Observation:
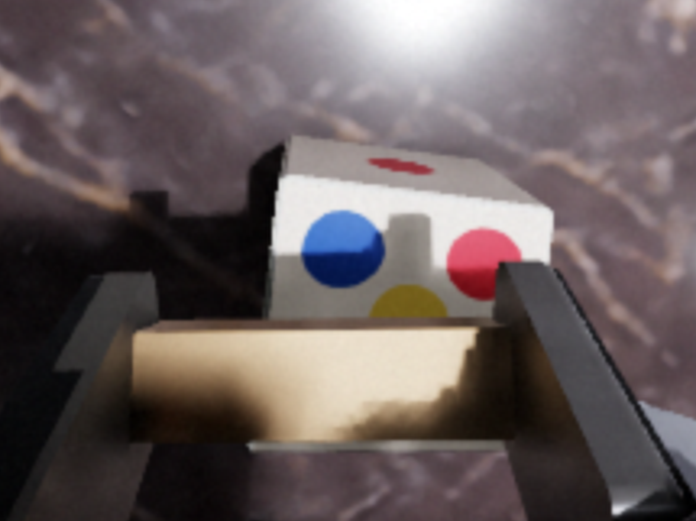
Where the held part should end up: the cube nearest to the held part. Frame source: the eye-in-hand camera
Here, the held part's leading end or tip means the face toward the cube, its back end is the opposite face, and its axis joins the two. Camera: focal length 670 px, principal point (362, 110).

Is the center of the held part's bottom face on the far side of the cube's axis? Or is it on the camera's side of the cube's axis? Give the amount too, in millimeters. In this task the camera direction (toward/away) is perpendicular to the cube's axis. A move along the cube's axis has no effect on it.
13.8 mm to the camera's side

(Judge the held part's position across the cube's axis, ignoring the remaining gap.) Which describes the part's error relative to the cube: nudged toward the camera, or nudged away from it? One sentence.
It's nudged toward the camera.

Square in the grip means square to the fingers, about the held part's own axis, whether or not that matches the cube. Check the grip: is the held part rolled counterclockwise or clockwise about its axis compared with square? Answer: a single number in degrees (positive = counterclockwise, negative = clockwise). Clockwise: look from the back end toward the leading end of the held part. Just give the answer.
-1

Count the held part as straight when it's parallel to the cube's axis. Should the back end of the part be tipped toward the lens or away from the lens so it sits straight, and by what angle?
Away from the lens, 18°

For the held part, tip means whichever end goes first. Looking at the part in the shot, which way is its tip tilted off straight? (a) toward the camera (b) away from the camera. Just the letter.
b

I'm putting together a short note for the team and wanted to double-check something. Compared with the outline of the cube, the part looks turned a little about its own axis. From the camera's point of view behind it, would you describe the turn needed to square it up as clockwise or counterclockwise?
Clockwise

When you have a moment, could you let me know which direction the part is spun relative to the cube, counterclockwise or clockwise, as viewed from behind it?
Counterclockwise

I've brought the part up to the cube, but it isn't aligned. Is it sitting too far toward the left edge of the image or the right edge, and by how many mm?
The left edge, 13.8 mm

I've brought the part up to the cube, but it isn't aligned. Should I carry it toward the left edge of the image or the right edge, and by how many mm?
The right edge, 13.8 mm

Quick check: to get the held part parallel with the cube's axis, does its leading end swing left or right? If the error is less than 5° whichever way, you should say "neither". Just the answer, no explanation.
neither

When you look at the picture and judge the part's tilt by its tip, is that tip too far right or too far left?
The tip is too far left.
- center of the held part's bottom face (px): (323, 366)
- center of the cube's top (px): (403, 324)
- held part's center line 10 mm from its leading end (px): (325, 379)
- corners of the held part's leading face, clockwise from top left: (150, 320), (488, 316), (492, 411), (144, 419)
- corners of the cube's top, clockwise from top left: (267, 178), (557, 195), (529, 460), (249, 454)
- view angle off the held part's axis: 9°
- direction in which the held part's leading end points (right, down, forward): [-0.08, 0.21, 0.97]
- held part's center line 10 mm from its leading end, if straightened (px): (326, 405)
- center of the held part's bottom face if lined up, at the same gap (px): (440, 434)
